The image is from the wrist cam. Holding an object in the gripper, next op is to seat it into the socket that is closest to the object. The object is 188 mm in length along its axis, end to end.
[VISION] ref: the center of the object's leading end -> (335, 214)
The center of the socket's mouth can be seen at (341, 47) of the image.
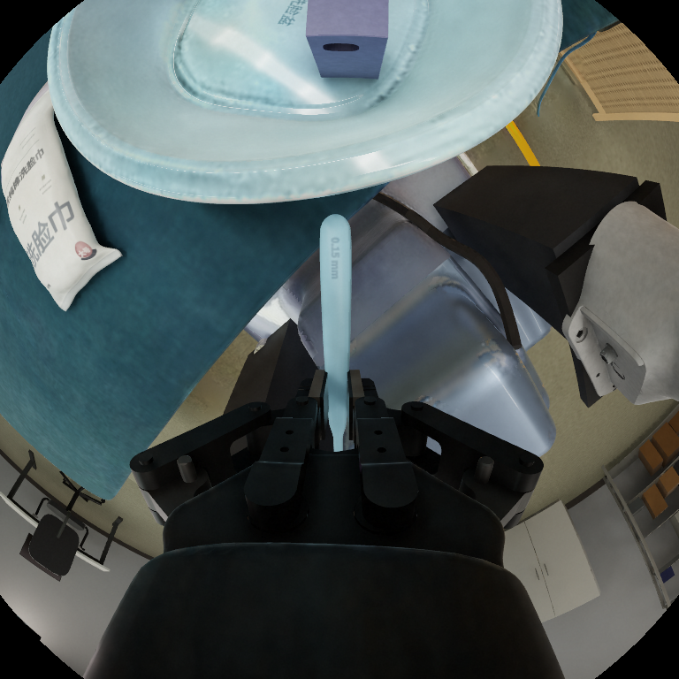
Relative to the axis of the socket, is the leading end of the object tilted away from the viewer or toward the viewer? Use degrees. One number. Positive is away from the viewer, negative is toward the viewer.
14
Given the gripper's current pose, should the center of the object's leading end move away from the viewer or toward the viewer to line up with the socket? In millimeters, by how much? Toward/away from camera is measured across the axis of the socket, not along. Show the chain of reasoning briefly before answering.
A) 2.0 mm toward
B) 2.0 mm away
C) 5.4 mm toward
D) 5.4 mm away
Leading end at (335, 214), socket at (341, 47)
Gap along the axis ≈ 86.5 mm
Pushed straight in, it lands at (341, 49)
Its miss has a component of 1.6 px away from the viewer
Scale that way ≈ 0.82 px/mm
Offset = 1.6 / 0.82 = 2.0 mm
=> A
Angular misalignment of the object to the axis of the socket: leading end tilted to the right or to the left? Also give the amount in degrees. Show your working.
Leading end at (335, 214)
50 mm back along its center line: (334, 315)
If it were straight, that would be at (333, 307)
The difference has a component of 1.2 px to the right
At about 1.92 px/mm, that's 1.2 / 1.92 = 0.6 mm
Its tail end leans asin(0.6 / 50) = 1° that way, so its leading end points to the left
=> 1 degree left
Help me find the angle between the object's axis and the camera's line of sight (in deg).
82
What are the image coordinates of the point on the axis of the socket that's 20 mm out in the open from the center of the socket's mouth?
(339, 82)
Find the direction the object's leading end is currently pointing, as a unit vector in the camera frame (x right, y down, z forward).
[0.02, -0.96, -0.28]
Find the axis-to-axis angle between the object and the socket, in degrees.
14
